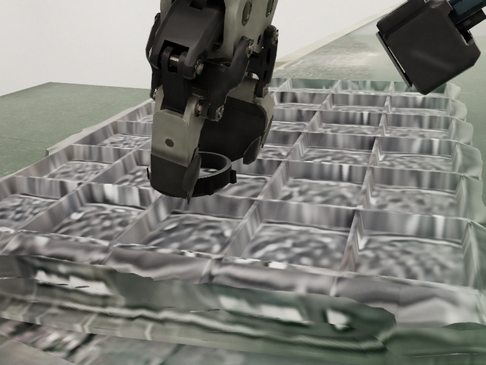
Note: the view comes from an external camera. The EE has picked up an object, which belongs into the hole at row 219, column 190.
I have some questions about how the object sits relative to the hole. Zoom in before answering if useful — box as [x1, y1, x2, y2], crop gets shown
[0, 85, 280, 365]
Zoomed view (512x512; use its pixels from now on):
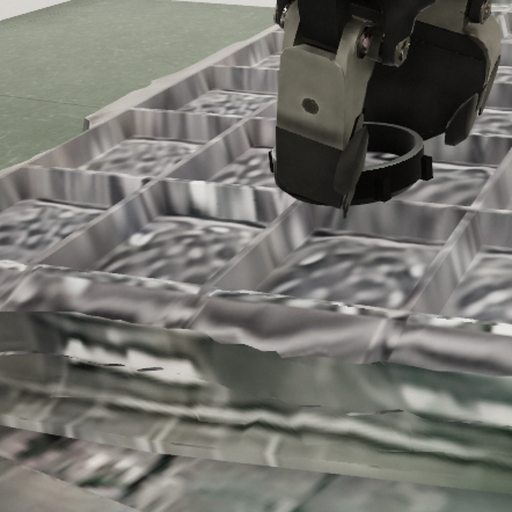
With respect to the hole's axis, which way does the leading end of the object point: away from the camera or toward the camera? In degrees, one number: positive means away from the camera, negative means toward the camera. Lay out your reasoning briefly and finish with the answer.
Leading end at (350, 181)
10 mm back along its center line: (348, 151)
If it were straight, that would be at (348, 151)
The difference has a component of 0.2 px away from the camera
At about 1.11 px/mm, that's 0.2 / 1.11 = 0.2 mm
Its upper end leans asin(0.2 / 10) = 1° that way, so its leading end points toward the camera
Answer: -1
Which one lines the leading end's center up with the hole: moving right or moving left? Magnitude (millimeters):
1.9 mm left
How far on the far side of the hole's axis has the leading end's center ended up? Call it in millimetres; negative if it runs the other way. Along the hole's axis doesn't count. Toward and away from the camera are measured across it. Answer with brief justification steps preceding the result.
Leading end at (350, 181), hole at (349, 245)
Gap along the axis ≈ 12.2 mm
Pushed straight in, it lands at (353, 216)
Its miss has a component of 29.0 px away from the camera
Scale that way ≈ 1.35 px/mm
Offset = 29.0 / 1.35 = 21.5 mm
Answer: +21.5
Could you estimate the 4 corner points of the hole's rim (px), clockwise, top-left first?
(212, 286), (310, 195), (468, 210), (399, 310)
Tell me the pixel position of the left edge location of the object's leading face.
(280, 186)
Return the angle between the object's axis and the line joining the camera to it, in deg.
69
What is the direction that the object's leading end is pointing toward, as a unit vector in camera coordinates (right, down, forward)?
[0.04, 0.93, 0.36]
